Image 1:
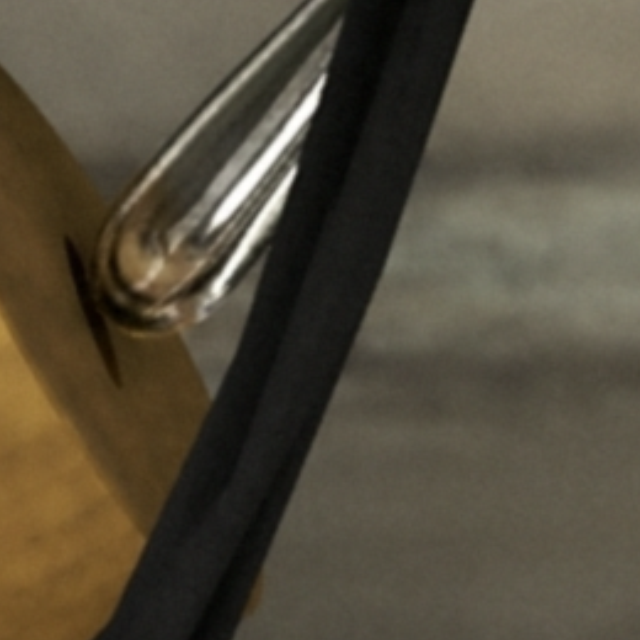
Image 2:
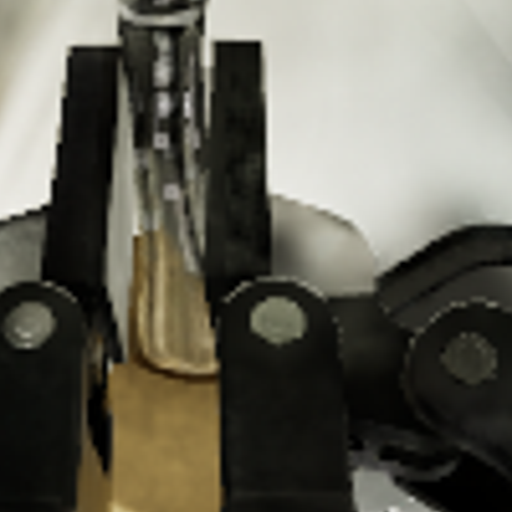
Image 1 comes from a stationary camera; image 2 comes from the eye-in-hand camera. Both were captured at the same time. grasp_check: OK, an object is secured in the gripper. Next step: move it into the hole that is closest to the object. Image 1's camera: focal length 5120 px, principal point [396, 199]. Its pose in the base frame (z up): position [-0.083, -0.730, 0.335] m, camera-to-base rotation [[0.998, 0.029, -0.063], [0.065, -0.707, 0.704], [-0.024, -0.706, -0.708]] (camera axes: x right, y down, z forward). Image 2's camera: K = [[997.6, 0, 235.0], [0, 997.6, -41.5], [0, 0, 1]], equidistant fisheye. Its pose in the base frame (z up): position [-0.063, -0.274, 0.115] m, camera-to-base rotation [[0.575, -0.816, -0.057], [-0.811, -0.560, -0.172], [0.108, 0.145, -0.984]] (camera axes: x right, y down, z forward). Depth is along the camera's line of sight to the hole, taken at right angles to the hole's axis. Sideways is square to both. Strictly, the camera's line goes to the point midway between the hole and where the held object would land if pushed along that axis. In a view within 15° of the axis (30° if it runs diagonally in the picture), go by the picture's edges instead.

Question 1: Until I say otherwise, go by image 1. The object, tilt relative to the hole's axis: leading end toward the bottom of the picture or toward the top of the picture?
Down
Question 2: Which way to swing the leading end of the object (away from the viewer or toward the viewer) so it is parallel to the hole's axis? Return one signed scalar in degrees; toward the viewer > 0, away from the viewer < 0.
-6
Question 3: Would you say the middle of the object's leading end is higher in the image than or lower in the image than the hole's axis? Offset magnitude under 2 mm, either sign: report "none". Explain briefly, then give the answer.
Leading end at [107, 318], hole at [92, 311]
Gap along the axis ≈ 1.7 mm
Pushed straight in, it lands at [93, 326]
Its miss has a component of 13.0 px toward the bottom of the picture
Scale that way ≈ 9.18 px/mm
Offset = 13.0 / 9.18 = 1.4 mm
=> none
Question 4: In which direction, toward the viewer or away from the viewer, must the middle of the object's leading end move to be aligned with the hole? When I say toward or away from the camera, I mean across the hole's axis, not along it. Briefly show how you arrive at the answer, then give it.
Image 1: leading end at [107, 318], hole at [92, 311]
Image 2: leading end at [200, 370], hole at [183, 367]
Let g be the gap along the axis, d the offset away from image 1's camera, and s the offset downward in image 1
s ≈ 1.4 mm
In image 1 it looks 1.1 mm out along the axis: 0.98 g + 0.21 d = 1.1
In image 2 it looks 3.4 mm across the axis (right is positive): -0.89 d + 0.45 s = 3.4
Solving: g = 1.8 mm, d = -3.1 mm
=> Away
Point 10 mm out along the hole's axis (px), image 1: [171, 267]
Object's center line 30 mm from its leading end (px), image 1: [286, 108]
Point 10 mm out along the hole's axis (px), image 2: [196, 342]
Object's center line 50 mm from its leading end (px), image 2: [185, 251]
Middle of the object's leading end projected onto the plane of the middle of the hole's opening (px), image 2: [197, 374]
